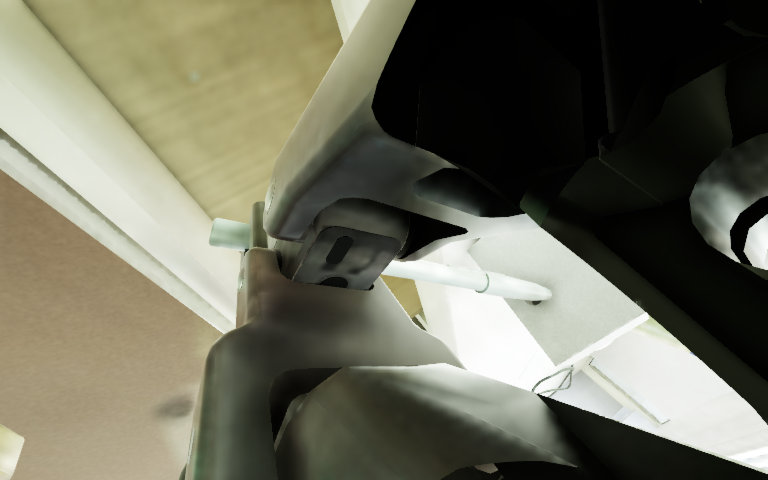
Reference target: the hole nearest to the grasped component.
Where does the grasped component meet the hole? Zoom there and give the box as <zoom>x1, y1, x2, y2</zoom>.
<zoom>480, 230, 590, 340</zoom>
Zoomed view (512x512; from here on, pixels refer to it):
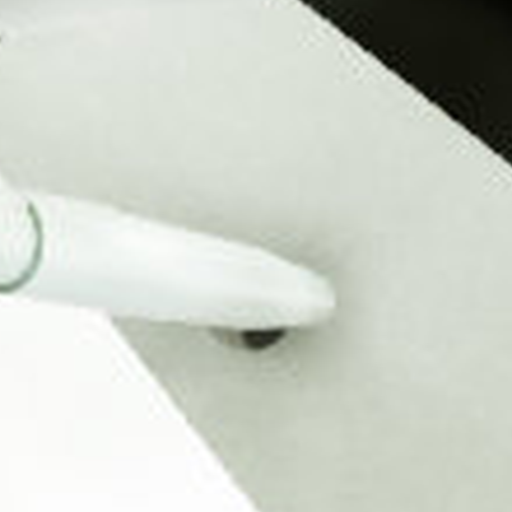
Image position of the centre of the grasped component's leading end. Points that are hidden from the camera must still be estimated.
(308, 299)
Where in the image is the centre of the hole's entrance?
(244, 307)
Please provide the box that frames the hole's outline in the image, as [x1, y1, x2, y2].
[198, 264, 292, 351]
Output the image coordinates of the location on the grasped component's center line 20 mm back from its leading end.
(199, 278)
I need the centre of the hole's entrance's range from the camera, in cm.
18.6 cm
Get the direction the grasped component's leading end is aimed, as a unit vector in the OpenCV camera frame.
[0.86, 0.20, 0.47]
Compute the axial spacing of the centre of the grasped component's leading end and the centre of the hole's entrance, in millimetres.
1.9
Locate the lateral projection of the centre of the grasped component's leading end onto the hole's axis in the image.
(239, 305)
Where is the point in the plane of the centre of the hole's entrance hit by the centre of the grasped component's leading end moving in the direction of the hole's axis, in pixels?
(313, 301)
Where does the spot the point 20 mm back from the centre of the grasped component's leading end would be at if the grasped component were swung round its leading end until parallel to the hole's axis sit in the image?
(256, 273)
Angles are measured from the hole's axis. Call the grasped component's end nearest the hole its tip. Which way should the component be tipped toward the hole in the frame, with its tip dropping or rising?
dropping
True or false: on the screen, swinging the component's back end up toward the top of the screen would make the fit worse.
False
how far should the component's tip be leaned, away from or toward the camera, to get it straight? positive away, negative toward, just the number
+15°
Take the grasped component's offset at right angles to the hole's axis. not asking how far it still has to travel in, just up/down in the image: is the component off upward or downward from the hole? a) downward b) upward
b
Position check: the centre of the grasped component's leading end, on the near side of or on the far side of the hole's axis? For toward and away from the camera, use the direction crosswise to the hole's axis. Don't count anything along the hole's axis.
Near side
